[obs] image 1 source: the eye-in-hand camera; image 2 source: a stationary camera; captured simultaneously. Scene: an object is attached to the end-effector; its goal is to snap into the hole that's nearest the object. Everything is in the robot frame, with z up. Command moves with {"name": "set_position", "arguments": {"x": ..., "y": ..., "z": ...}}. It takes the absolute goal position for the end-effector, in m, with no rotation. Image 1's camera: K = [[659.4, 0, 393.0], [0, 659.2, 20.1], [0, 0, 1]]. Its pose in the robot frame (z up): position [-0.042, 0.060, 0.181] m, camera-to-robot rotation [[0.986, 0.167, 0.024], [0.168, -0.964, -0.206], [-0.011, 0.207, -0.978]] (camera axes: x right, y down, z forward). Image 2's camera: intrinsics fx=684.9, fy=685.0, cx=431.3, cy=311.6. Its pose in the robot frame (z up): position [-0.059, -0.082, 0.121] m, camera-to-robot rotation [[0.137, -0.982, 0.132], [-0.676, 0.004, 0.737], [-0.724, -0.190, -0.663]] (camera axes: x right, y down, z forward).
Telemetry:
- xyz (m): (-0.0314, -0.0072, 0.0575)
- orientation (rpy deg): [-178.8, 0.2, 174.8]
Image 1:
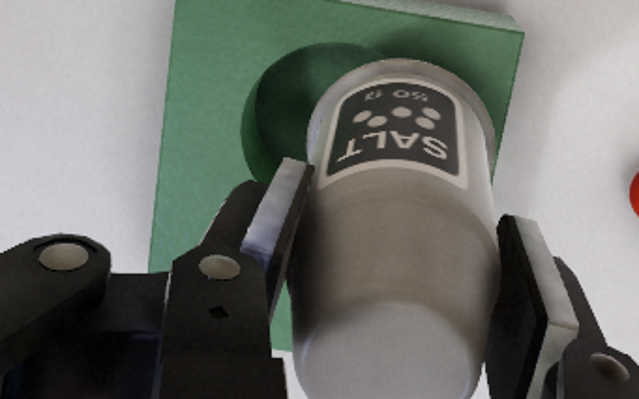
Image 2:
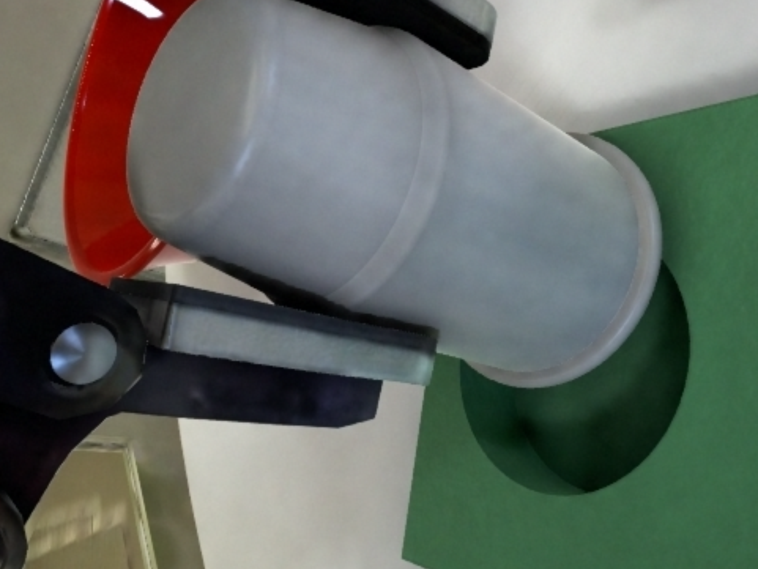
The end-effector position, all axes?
(-0.0314, -0.0072, 0.0575)
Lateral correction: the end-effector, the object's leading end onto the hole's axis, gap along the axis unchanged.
{"name": "set_position", "arguments": {"x": -0.0477, "y": -0.0098, "z": 0.0575}}
